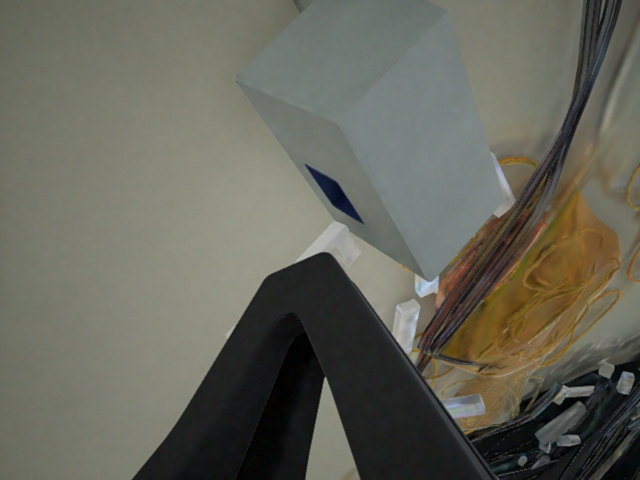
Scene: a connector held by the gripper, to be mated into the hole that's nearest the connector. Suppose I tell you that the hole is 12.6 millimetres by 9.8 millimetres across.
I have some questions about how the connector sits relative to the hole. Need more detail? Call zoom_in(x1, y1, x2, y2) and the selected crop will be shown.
zoom_in(250, 140, 420, 310)
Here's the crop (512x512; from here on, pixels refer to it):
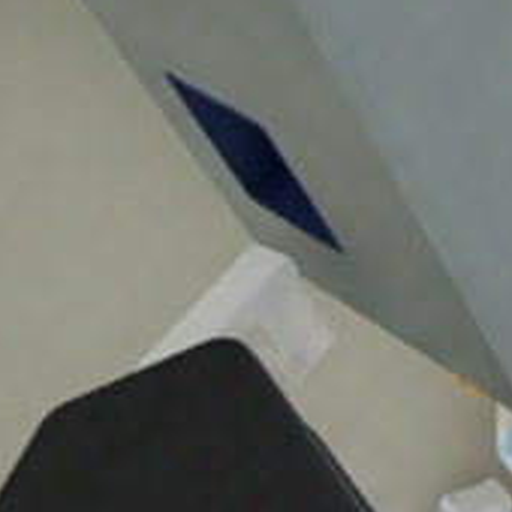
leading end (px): (302, 286)
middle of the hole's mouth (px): (255, 165)
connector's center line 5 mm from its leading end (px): (251, 340)
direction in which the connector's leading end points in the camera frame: [0.68, -0.71, 0.17]
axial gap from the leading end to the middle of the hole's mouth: 2.6 mm
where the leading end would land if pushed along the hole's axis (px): (328, 259)
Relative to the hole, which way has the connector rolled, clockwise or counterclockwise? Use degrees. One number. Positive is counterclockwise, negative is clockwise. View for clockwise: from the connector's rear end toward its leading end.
16.4
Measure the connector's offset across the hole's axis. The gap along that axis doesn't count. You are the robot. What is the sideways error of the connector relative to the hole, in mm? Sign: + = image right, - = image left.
+7.6 mm
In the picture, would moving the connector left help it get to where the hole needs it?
Yes
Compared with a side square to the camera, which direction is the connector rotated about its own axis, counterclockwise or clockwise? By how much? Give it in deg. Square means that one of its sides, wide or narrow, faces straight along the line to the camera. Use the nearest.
clockwise, 31.2°
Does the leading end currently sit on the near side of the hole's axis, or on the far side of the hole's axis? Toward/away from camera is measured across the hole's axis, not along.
far side
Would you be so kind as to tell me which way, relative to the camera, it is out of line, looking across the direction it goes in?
Away from the camera
